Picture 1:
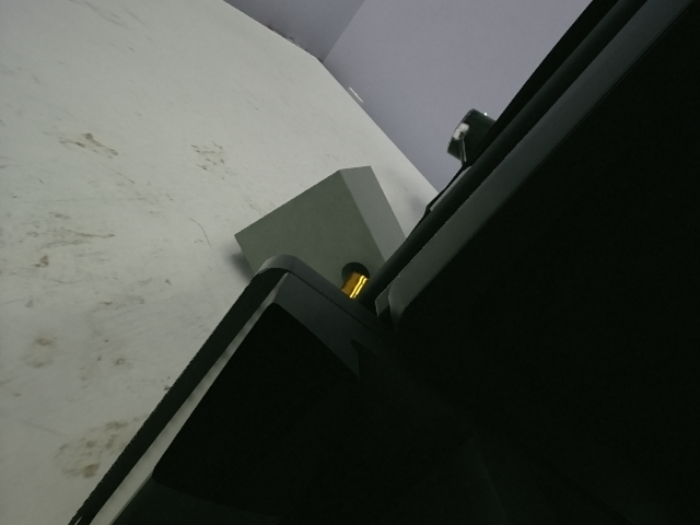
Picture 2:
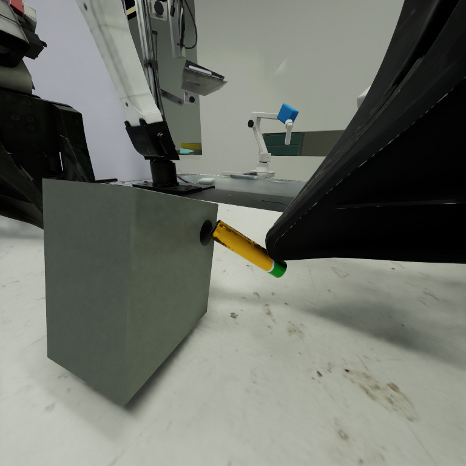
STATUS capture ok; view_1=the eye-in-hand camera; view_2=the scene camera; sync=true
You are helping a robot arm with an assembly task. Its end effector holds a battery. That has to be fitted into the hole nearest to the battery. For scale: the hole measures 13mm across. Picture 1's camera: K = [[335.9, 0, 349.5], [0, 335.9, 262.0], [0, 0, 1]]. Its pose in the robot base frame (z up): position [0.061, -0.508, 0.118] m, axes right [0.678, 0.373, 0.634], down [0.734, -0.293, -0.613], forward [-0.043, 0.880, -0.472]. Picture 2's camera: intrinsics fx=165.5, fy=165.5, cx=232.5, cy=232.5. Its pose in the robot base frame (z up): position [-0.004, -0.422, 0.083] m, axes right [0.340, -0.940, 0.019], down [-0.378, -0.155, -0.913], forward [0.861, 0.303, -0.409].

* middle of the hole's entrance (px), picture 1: (355, 276)
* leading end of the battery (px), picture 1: (360, 279)
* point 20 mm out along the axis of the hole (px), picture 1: (336, 294)
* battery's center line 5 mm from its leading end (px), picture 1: (354, 289)
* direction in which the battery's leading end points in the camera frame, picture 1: [0.47, -0.75, 0.46]
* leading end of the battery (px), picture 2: (213, 227)
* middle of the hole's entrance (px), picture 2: (206, 233)
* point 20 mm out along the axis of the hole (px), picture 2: (246, 239)
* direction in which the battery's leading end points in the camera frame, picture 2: [-0.83, -0.53, -0.19]
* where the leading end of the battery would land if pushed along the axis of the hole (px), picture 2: (208, 227)
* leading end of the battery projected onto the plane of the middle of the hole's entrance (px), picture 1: (362, 277)
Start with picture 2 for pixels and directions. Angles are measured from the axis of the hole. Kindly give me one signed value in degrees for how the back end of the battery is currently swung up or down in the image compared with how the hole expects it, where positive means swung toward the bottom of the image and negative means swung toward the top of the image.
+22.3°
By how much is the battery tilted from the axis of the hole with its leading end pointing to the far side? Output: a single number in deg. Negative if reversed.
-29.9
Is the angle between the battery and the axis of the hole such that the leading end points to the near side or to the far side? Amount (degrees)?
29.9° to the near side
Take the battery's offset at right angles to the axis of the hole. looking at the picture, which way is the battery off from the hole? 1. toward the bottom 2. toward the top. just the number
2
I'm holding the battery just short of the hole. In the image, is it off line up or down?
up
